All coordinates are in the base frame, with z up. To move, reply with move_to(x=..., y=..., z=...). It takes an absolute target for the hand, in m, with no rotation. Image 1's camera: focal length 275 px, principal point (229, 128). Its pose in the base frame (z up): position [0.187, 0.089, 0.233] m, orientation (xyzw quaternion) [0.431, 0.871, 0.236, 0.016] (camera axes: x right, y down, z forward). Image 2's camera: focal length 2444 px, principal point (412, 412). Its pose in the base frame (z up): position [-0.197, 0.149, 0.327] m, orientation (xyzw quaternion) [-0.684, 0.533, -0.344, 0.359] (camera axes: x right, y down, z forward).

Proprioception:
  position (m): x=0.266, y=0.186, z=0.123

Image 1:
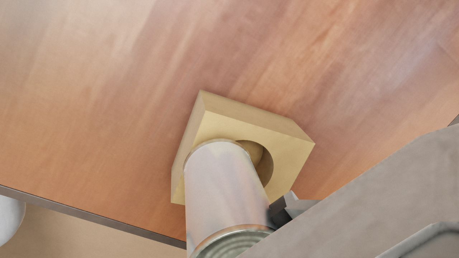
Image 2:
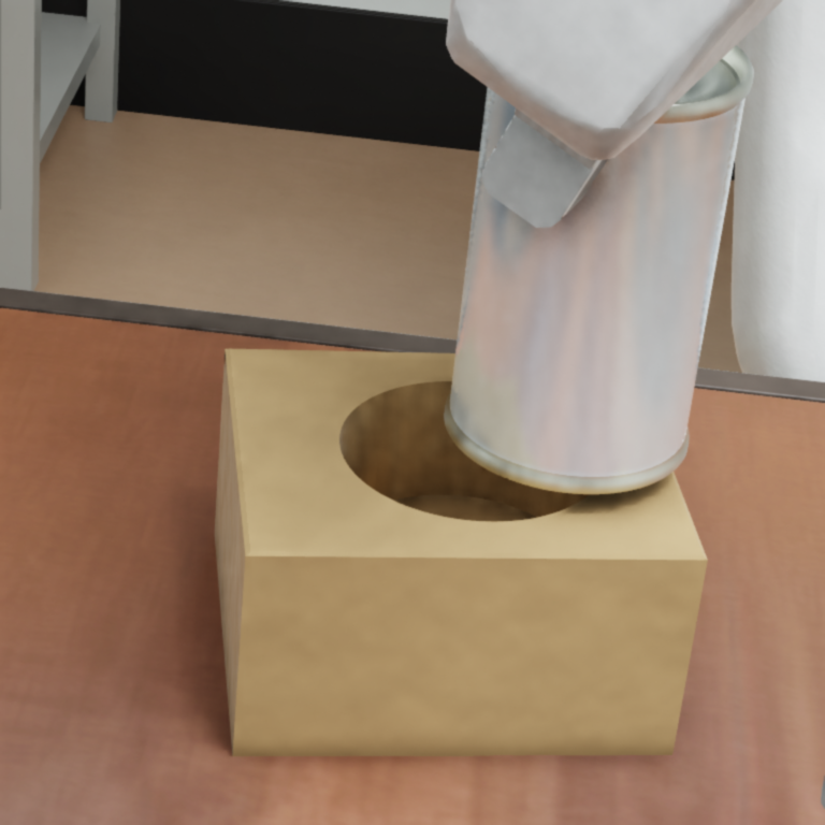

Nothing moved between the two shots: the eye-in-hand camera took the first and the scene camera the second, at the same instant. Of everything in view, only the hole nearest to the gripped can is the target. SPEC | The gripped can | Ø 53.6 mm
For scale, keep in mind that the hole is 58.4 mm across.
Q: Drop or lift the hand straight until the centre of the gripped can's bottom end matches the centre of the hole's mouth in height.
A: move_to(x=0.266, y=0.186, z=0.117)
